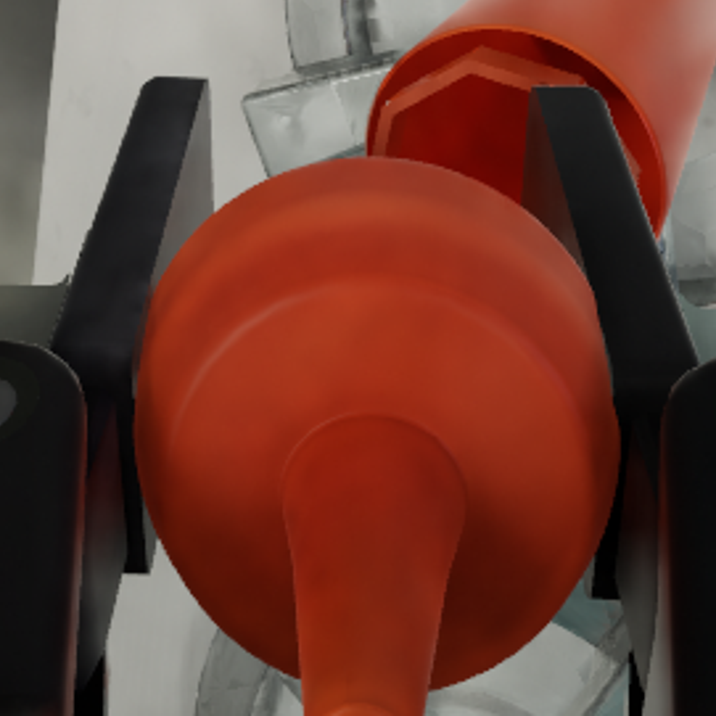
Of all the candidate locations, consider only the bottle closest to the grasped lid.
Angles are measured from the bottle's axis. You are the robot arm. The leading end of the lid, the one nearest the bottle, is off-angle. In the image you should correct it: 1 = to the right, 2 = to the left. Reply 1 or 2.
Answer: 1
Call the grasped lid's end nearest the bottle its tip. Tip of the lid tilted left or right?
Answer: Left
